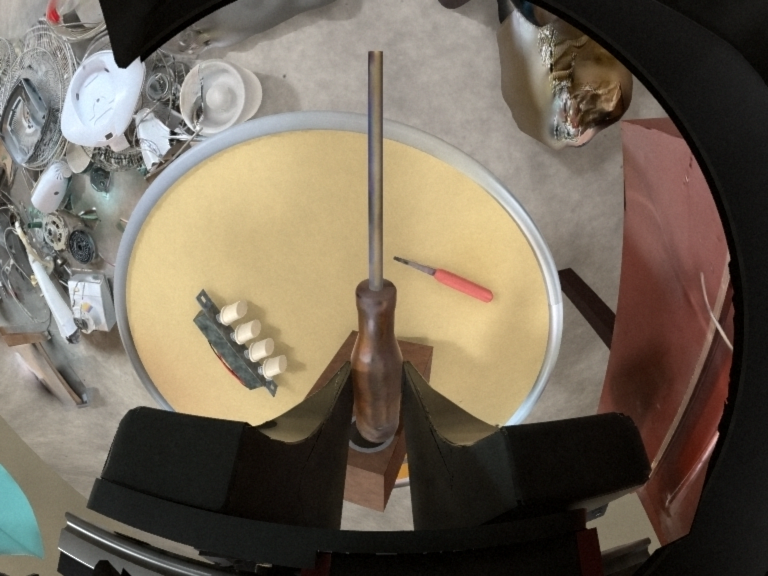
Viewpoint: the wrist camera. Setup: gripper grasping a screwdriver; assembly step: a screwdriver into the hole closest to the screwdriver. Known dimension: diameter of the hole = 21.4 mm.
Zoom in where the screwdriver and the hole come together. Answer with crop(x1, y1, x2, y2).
crop(260, 300, 450, 490)
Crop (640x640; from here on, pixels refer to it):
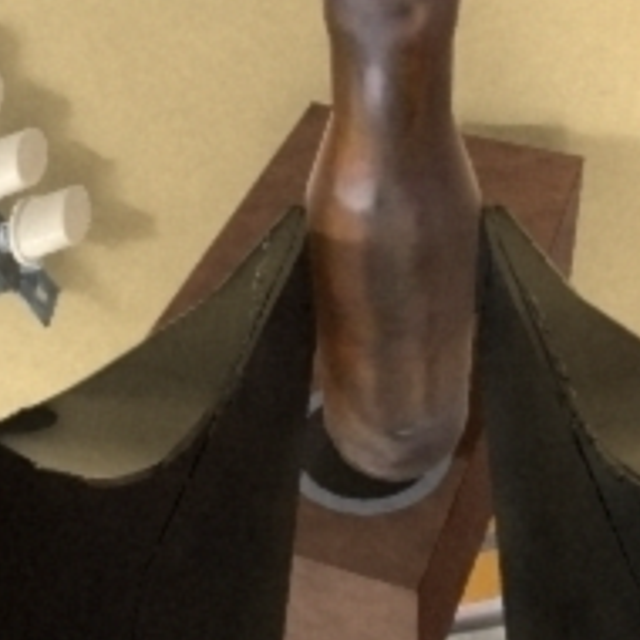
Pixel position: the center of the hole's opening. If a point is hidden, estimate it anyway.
[366, 444]
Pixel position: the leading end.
[395, 435]
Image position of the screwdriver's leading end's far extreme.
[393, 387]
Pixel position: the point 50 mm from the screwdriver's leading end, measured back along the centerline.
[393, 200]
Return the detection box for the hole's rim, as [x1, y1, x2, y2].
[296, 391, 436, 500]
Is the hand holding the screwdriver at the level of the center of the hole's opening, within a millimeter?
no
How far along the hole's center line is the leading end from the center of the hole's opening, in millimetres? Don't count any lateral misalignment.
4.9 mm
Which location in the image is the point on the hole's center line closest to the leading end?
[365, 424]
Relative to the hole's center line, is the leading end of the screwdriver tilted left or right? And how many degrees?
0°
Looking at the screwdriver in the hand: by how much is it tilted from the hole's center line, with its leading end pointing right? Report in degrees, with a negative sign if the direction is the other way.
0
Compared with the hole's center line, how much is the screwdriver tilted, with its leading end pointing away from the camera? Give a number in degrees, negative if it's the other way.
4
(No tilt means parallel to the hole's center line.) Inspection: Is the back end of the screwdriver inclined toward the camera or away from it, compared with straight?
The back end is inclined 4° toward the camera.
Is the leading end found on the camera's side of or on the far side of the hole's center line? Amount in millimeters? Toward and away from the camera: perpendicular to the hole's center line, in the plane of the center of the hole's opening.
camera's side, 2.1 mm
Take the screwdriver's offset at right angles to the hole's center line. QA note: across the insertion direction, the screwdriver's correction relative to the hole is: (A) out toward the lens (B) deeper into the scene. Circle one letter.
B
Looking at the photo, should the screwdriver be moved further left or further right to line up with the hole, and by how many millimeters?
Further left, 4.5 mm
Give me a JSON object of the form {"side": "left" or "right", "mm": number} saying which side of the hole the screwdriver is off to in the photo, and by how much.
{"side": "right", "mm": 4.5}
